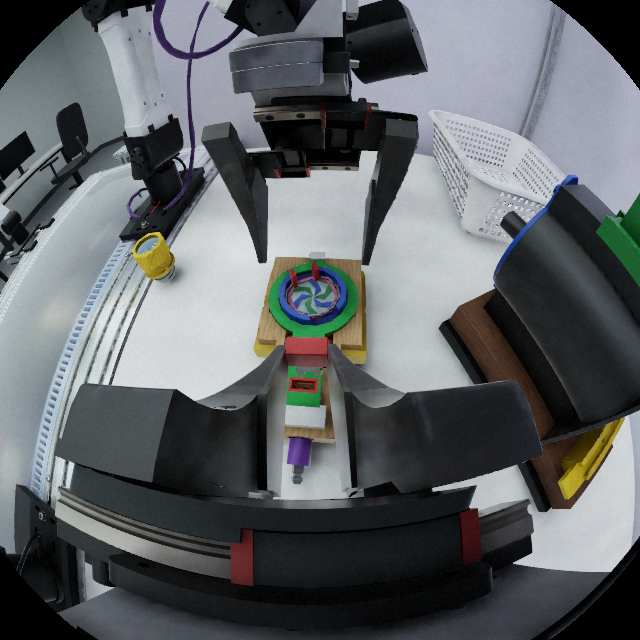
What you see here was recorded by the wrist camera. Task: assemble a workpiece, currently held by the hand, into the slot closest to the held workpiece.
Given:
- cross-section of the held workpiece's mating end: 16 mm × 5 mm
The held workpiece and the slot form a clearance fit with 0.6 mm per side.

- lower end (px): (309, 373)
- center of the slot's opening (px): (303, 384)
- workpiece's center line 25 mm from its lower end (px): (308, 362)
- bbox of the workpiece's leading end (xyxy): [299, 370, 320, 376]
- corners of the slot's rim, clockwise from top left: (292, 380), (314, 381), (314, 389), (291, 388)
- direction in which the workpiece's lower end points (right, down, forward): [0.00, 0.45, 0.89]
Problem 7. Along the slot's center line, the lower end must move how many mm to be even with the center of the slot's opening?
Can't tell exactly from this far: roughly 10 to 32 mm. A closer look would help.
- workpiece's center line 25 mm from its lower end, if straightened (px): (307, 359)
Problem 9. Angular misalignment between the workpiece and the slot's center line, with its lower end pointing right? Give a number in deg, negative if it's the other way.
-0.5
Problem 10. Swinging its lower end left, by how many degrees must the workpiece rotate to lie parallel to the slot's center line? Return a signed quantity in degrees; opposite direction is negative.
-0.5
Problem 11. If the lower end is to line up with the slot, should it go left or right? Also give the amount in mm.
6.2 mm left
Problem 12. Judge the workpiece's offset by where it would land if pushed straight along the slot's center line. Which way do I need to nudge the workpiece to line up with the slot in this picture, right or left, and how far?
Left, 6.2 mm
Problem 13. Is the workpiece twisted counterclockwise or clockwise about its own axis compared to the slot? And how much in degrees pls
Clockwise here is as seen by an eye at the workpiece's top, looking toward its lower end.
3.4° counterclockwise
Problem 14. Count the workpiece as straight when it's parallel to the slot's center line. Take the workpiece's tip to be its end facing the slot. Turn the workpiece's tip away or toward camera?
toward
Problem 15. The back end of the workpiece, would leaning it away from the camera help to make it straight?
Yes
